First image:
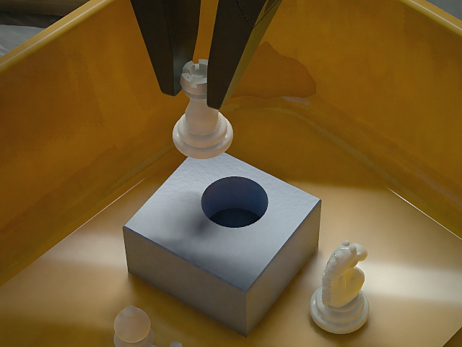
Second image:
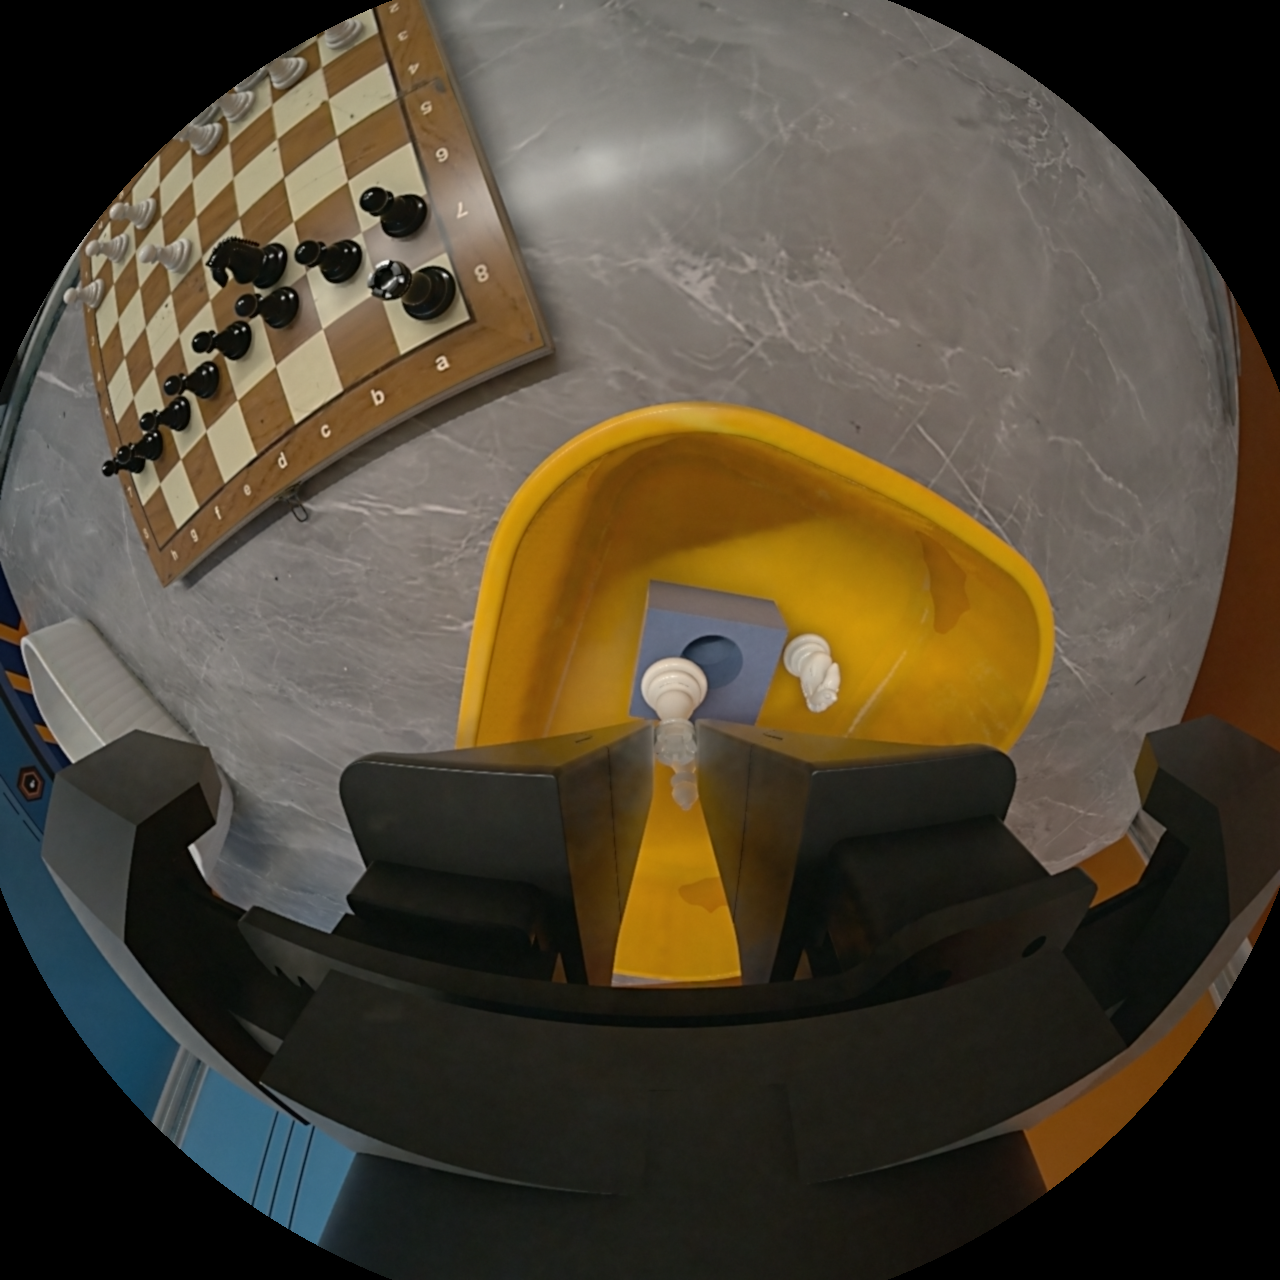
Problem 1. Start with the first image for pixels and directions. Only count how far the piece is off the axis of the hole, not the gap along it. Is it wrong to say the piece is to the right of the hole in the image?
Yes
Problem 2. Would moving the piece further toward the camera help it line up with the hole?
Yes
